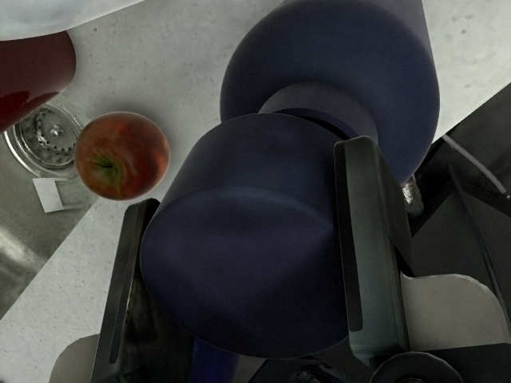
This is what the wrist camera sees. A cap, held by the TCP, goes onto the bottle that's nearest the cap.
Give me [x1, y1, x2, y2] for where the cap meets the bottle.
[160, 50, 470, 360]
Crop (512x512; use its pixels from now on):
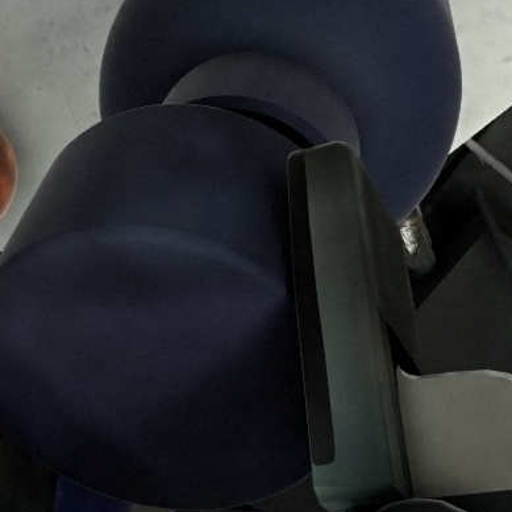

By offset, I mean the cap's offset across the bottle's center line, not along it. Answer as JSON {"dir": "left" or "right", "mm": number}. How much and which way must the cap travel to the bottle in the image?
{"dir": "right", "mm": 3.9}

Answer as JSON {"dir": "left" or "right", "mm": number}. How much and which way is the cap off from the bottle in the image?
{"dir": "left", "mm": 3.9}

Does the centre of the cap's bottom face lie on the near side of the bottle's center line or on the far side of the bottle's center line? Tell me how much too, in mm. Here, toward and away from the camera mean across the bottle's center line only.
Near side, 2.8 mm

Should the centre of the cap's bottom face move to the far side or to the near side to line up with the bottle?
Far side

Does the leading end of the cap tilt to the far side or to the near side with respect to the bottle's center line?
Near side

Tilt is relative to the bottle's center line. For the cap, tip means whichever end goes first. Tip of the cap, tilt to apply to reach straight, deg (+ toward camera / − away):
-4.4°

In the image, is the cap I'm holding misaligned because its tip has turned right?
No

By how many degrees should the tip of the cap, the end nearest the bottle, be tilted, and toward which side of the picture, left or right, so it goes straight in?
5.0° to the right
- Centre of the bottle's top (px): x=233, y=207
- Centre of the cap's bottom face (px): x=189, y=243
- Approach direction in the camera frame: [0.25, -0.49, 0.84]
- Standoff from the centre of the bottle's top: 18.4 mm
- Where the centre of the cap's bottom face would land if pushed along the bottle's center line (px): x=215, y=183
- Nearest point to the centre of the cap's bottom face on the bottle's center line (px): x=210, y=269
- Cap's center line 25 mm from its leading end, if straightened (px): x=140, y=357
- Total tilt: 6.6°
